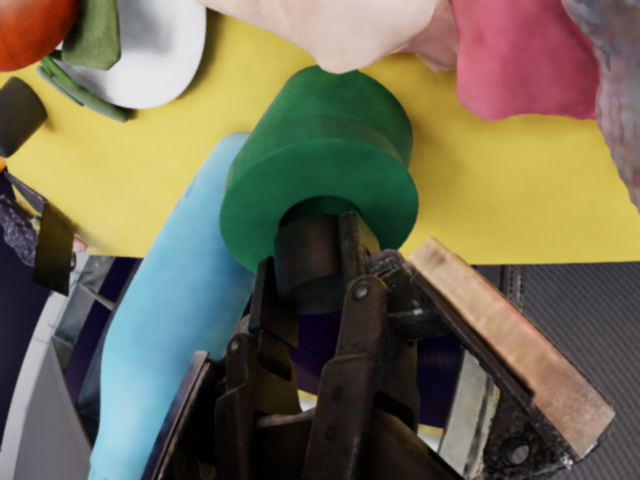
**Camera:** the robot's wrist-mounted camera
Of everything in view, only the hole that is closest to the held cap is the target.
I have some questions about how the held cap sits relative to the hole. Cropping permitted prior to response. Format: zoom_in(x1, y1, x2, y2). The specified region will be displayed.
zoom_in(170, 140, 370, 340)
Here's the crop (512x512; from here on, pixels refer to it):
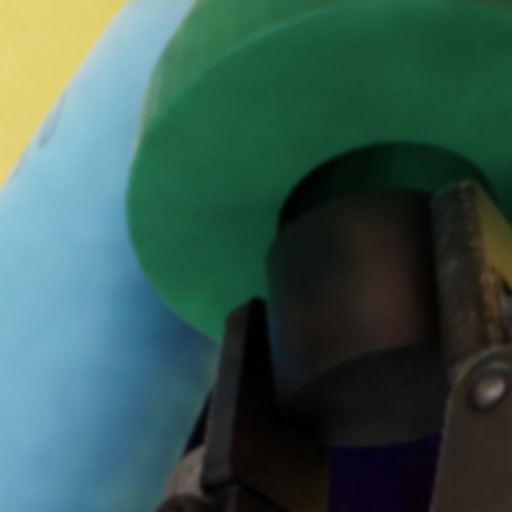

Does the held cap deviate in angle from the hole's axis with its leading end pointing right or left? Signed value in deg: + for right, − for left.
-3.3

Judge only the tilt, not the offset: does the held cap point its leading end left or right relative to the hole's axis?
Left

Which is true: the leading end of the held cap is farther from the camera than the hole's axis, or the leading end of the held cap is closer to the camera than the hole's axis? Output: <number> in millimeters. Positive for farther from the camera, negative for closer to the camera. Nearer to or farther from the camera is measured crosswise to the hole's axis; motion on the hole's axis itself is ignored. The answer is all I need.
3

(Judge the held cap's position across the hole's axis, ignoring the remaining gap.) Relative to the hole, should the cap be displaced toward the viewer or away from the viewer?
Toward the viewer

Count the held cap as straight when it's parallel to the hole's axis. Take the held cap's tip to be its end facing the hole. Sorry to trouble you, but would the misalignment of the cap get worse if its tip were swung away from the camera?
No

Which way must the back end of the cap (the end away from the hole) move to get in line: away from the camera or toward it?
Toward it

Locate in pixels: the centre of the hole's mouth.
[388, 227]

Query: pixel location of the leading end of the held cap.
[371, 258]

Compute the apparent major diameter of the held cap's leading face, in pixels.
218 px

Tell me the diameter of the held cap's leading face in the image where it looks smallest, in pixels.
122 px

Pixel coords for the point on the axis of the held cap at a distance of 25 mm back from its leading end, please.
[400, 389]

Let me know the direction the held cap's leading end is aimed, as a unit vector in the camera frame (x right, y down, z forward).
[-0.19, -0.81, 0.56]

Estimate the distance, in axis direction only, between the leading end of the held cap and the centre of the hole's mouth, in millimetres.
4 mm

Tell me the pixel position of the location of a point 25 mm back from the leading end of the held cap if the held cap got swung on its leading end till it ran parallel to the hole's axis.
[389, 380]

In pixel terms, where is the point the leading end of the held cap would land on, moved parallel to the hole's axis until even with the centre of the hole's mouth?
[368, 242]

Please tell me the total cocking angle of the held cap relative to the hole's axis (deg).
8.2 deg

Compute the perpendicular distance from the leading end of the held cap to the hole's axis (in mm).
5 mm
